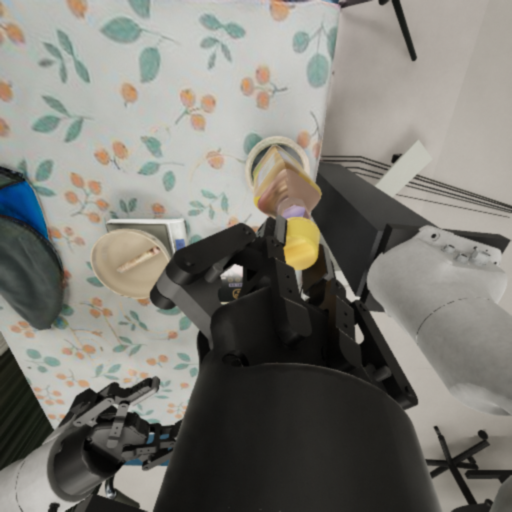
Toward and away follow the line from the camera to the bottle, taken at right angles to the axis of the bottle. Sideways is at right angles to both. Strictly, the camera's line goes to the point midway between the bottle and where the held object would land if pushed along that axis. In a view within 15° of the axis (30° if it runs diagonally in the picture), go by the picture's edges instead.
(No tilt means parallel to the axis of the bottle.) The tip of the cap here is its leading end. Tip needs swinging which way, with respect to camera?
Away from the camera.

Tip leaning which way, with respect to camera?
Toward the camera.

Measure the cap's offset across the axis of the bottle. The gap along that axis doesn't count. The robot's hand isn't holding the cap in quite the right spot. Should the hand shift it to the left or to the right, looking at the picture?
It should shift it to the right.

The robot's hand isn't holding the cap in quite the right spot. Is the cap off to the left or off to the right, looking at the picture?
It's off to the left.

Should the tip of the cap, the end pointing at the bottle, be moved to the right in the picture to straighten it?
No
